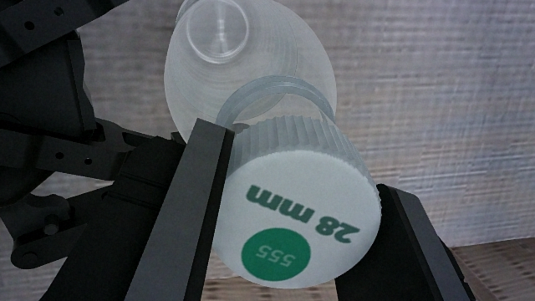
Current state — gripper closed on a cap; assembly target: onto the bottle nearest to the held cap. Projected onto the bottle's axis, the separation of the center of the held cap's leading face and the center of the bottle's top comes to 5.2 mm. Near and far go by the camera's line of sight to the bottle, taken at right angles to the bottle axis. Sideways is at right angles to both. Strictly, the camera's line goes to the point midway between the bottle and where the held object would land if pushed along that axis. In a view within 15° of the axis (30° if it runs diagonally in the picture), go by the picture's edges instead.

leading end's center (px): (288, 186)
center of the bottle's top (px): (292, 168)
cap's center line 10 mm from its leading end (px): (294, 216)
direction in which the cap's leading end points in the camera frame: [-0.04, -0.44, 0.89]
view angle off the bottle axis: 32°
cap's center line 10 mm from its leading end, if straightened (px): (302, 214)
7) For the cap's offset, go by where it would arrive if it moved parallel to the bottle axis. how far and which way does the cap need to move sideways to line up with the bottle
2.3 mm right
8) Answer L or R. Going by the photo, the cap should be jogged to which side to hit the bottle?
R
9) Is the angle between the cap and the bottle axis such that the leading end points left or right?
right
